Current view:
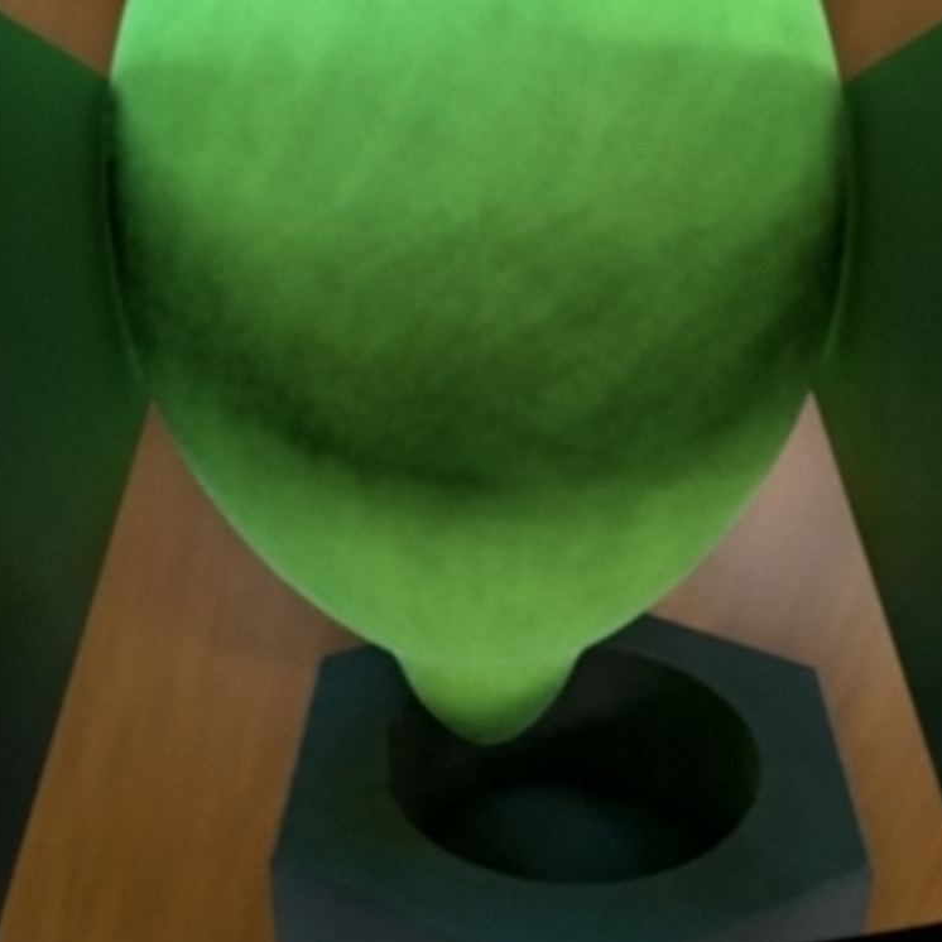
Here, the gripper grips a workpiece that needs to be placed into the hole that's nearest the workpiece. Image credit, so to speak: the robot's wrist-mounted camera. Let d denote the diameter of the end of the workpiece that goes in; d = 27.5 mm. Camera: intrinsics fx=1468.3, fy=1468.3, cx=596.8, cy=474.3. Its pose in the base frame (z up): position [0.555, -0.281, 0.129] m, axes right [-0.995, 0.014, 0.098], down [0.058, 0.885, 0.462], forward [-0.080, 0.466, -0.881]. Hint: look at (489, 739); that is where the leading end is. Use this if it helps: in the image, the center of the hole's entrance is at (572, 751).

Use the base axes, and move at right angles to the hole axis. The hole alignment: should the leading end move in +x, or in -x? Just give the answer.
-x
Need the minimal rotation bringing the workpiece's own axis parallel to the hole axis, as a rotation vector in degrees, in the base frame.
[-9, 1, -1]
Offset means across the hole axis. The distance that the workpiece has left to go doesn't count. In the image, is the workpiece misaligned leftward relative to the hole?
Yes
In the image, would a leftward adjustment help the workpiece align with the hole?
No
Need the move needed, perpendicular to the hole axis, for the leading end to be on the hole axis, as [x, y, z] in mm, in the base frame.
[-6.3, 0.4, -0.2]
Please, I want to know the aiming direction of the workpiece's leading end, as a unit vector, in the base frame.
[0.04, 0.99, 0.16]
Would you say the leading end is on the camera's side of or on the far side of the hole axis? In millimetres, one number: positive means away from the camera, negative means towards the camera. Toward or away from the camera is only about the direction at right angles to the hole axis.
-0.7
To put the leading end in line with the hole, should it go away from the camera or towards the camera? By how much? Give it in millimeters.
0.7 mm away
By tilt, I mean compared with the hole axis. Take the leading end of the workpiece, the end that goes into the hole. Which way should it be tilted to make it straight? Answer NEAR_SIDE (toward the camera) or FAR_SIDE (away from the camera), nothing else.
FAR_SIDE
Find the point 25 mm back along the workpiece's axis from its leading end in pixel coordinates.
(484, 415)
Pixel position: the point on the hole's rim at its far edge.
(571, 645)
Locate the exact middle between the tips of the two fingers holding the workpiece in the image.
(473, 175)
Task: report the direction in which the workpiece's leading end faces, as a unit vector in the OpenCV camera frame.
[-0.01, 0.95, 0.32]
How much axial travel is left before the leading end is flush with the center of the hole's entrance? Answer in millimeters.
1.5 mm
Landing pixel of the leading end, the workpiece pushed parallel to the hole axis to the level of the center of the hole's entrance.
(488, 755)
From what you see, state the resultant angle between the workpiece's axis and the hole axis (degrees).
9
